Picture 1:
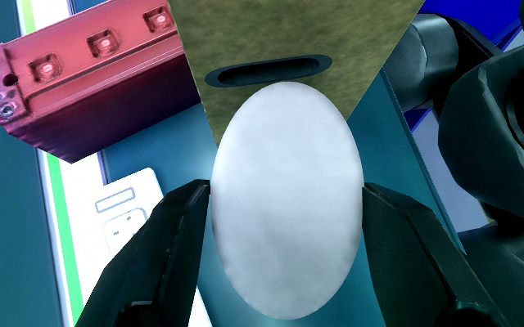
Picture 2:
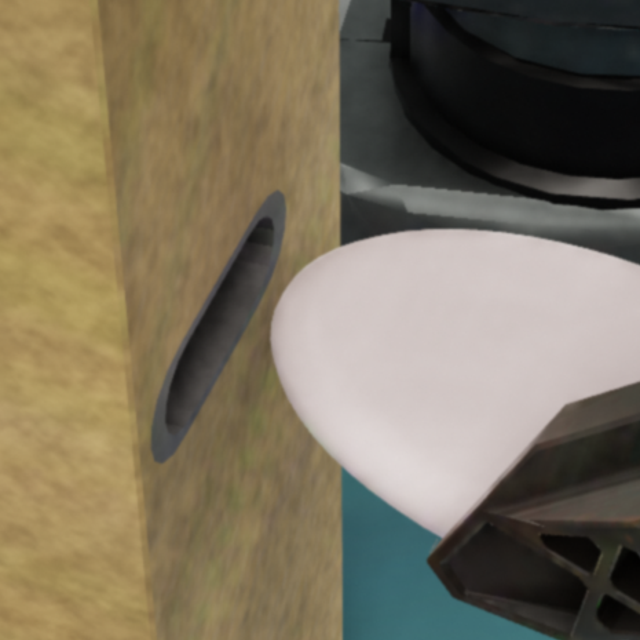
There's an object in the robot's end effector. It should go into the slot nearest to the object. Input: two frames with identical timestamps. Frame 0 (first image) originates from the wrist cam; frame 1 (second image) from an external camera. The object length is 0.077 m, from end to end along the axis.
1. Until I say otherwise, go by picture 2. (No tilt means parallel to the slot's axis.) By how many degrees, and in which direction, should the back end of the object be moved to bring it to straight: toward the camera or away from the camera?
4°, away from the camera

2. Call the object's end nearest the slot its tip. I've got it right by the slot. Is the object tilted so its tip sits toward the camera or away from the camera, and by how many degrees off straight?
Tip away from the camera, 4°

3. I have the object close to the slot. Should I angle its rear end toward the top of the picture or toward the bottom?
Top

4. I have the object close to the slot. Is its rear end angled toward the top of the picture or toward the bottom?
Bottom

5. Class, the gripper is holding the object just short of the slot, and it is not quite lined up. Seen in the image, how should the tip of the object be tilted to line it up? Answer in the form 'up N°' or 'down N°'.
down 12°

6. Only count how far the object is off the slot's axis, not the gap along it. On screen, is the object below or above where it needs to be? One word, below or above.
above

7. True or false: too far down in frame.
False

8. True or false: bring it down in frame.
True

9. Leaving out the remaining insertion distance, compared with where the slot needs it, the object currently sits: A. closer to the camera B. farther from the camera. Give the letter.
B

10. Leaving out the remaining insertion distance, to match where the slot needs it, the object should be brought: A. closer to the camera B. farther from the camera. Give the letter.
A
